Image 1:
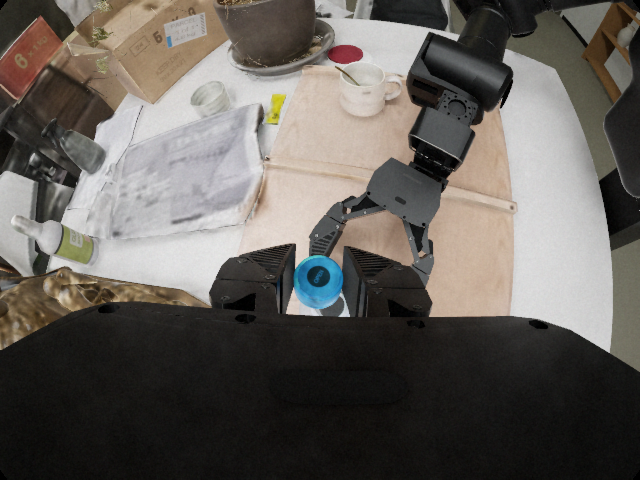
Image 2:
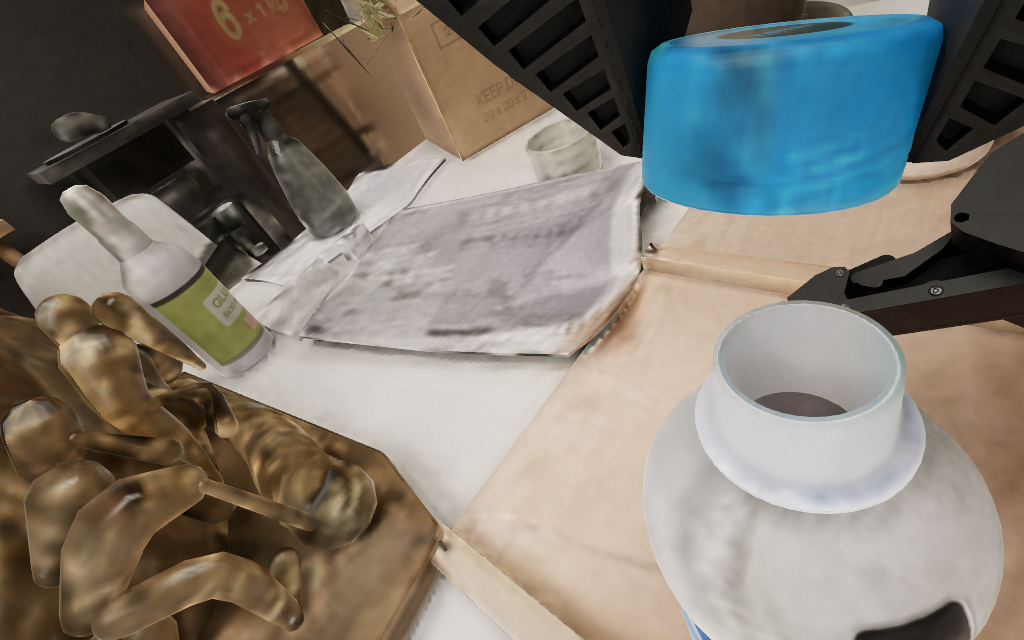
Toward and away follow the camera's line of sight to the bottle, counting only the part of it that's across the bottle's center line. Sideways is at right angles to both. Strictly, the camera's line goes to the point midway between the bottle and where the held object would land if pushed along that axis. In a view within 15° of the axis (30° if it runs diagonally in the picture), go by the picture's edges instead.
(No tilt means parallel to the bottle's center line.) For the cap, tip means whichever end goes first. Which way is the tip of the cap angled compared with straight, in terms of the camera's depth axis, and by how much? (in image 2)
Toward the camera, 13°
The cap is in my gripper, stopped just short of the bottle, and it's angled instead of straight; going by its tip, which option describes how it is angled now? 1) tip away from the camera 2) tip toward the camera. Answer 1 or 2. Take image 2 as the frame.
2
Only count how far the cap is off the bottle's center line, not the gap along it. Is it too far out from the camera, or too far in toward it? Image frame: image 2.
Too far out from the camera, 10.6 mm.
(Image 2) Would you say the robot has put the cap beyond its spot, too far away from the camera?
Yes
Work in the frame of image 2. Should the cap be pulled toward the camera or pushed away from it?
pulled
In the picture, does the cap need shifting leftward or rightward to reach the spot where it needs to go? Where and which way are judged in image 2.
It needs shifting rightward.
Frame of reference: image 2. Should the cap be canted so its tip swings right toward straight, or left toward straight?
Right
